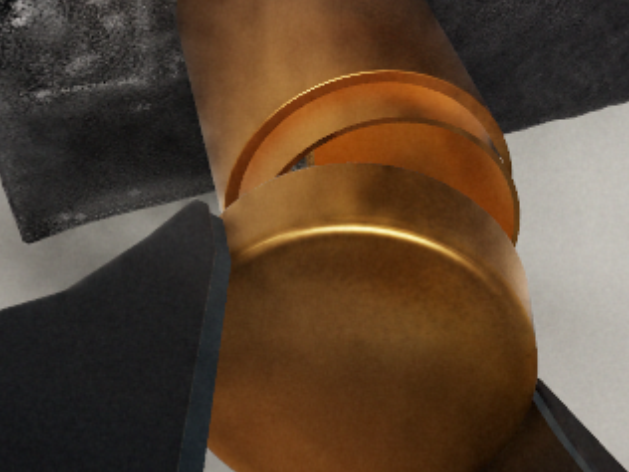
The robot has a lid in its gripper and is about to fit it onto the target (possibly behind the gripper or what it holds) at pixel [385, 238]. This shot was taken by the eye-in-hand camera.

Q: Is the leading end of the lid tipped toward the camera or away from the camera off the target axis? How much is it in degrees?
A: Away, 5 degrees

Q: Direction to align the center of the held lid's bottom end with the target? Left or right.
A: Right

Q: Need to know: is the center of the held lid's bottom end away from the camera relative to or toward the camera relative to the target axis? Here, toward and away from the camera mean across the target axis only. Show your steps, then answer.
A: Leading end at x=356, y=309, target at x=385, y=238
Gap along the axis ≈ 17.2 mm
Pushed straight on, it lands at x=322, y=212
Its miss has a component of 46.9 px toward the camera
Scale that way ≈ 7.55 px/mm
Offset = 46.9 / 7.55 = 6.2 mm
=> Toward

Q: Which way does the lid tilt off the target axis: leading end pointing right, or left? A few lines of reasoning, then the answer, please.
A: Leading end at x=356, y=309
10 mm back along its center line: x=353, y=375
If it were straight, that would be at x=379, y=376
The difference has a component of 23.6 px left
At about 11.05 px/mm, that's 23.6 / 11.05 = 2.1 mm
Its back end leans asin(2.1 / 10) = 12° that way, so its leading end points right
=> Right
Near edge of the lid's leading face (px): x=305, y=166
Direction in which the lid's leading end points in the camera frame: [0.03, -0.49, 0.87]
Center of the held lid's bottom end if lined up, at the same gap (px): x=424, y=336
